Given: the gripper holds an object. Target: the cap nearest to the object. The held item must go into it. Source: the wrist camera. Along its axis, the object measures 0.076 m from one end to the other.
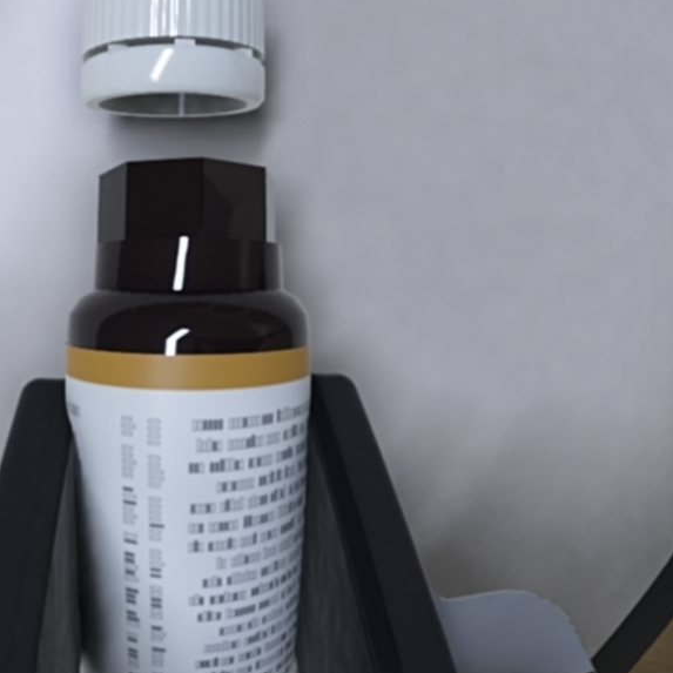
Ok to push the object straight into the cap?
Not yet. Swing the object's tail end 10.1 degrees further from the camera, pivoting on its leading end. Move the object 2 mm to the left and 13 mm further from the camera. Then slide it straight in.
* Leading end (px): (188, 177)
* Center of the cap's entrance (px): (172, 105)
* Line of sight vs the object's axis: 78.2 degrees
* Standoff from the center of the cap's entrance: 9 mm
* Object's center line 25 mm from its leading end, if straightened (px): (187, 413)
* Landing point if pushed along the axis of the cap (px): (188, 86)
